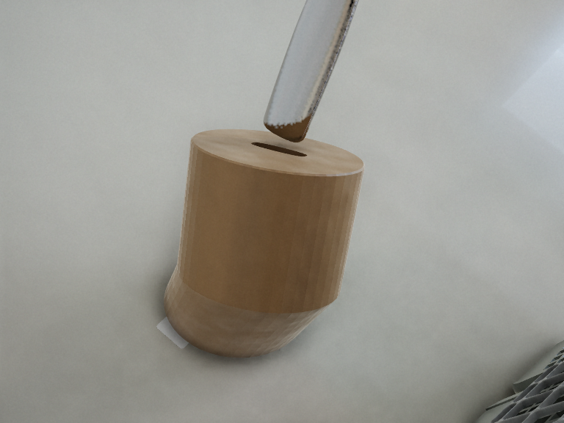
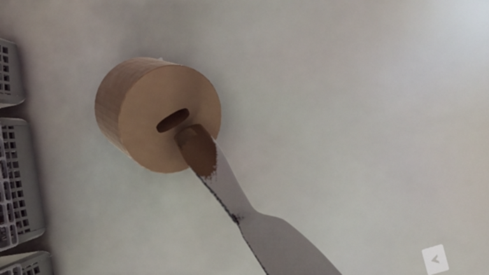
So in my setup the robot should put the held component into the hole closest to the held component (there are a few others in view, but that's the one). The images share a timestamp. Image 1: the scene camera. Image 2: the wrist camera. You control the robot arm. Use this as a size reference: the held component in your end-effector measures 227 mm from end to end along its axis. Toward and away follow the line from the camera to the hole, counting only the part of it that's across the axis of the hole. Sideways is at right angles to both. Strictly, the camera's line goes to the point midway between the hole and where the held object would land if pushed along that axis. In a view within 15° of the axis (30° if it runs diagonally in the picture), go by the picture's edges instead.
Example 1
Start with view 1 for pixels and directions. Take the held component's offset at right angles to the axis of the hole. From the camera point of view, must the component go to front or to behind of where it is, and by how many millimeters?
To front, 9.6 mm

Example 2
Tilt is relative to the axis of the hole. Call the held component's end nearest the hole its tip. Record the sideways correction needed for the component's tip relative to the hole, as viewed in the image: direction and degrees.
Right, 11°

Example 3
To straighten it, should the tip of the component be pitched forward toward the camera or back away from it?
The tip should be pitched forward toward the camera.

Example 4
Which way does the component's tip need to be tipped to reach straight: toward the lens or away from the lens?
Toward the lens, by 7°.
